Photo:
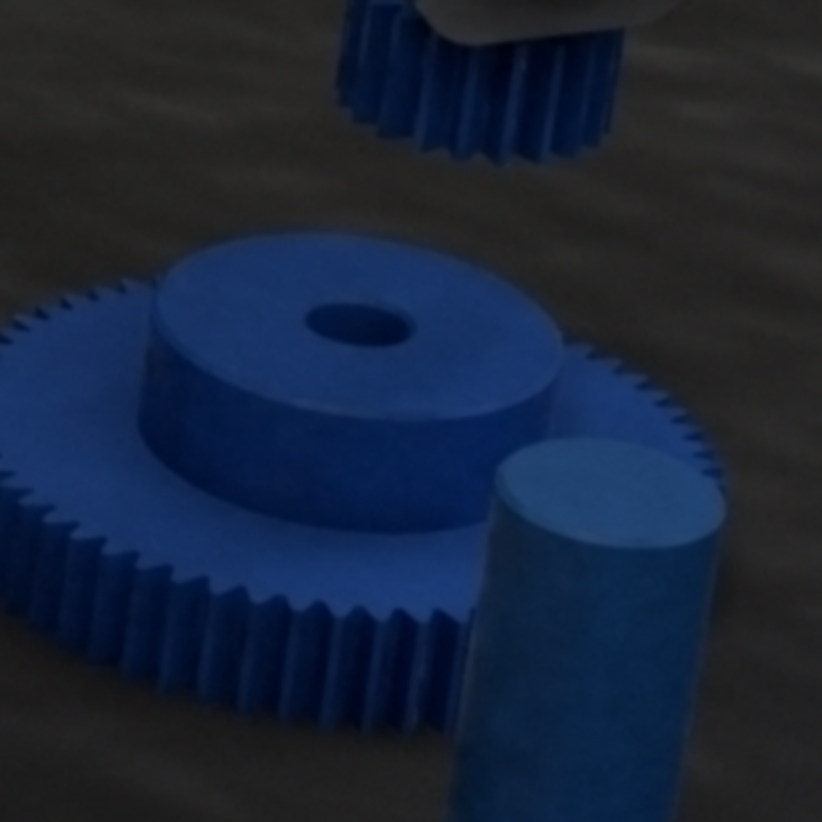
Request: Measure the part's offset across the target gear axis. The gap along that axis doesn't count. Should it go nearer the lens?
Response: Yes

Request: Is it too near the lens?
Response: No

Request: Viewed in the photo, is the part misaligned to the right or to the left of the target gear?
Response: Right

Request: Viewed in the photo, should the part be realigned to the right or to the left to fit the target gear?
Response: Left
